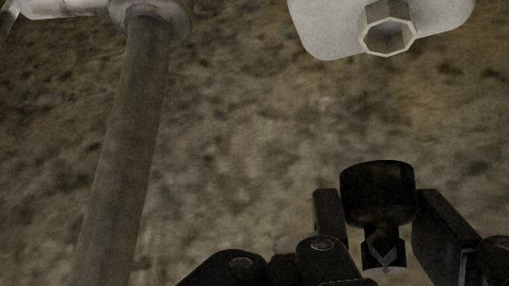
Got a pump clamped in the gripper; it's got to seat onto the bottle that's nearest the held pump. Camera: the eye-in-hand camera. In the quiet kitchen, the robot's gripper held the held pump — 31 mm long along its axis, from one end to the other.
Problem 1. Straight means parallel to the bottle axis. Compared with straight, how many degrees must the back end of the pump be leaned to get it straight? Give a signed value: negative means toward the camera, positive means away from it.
-11°
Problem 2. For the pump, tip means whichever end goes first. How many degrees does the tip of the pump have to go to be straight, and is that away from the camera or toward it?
11°, away from the camera
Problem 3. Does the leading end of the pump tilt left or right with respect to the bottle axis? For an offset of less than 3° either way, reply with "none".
none
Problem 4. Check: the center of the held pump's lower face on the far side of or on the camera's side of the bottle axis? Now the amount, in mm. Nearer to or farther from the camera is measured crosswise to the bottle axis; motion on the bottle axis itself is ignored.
Far side, 10.5 mm
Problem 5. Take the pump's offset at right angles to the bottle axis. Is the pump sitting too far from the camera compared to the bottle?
Yes
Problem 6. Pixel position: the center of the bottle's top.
(387, 37)
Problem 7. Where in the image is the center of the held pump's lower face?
(376, 172)
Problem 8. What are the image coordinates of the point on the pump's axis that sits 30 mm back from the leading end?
(384, 270)
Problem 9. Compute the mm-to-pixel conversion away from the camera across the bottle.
2.0
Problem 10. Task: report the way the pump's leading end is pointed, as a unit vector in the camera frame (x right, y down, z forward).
[-0.02, -0.93, 0.36]
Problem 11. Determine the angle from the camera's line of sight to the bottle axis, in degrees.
48°
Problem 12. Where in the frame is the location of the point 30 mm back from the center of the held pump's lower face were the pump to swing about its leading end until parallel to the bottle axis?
(386, 266)
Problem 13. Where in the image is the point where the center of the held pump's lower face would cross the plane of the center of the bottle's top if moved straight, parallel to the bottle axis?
(364, 61)
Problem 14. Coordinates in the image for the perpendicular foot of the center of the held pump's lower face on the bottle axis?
(404, 152)
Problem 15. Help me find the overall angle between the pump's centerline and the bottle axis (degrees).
11°
